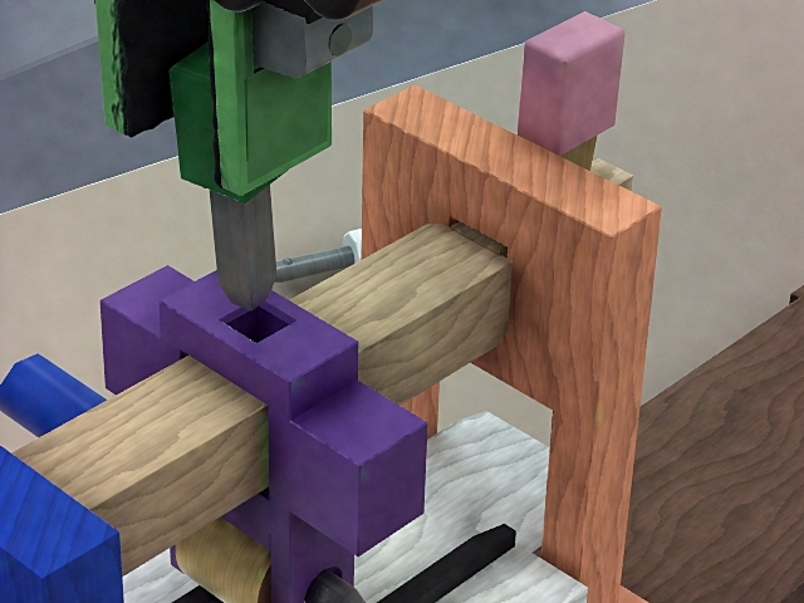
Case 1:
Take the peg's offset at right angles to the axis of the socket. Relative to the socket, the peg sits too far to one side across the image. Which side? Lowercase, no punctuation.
left
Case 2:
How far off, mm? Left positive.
1.5 mm
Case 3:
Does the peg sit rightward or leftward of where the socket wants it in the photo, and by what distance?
Leftward, 1.5 mm
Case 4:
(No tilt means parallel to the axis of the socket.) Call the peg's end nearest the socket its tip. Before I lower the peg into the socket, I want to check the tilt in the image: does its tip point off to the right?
Yes
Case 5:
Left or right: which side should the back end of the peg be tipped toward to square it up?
Right
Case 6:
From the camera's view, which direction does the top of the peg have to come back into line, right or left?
Right
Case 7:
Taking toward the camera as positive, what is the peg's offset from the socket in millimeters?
1.5 mm
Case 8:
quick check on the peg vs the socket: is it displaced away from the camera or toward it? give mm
toward the camera, 1.5 mm
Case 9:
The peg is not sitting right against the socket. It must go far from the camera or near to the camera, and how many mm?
Far from the camera, by 1.5 mm.
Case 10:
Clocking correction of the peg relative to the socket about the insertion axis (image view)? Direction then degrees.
CW 9.0 deg
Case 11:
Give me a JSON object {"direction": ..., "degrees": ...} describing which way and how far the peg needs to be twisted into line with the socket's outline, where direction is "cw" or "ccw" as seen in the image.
{"direction": "cw", "degrees": 9.0}
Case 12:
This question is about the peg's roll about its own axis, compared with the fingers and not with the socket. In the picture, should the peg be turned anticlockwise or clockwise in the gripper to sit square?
clockwise
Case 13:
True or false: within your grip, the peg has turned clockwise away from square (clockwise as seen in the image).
False
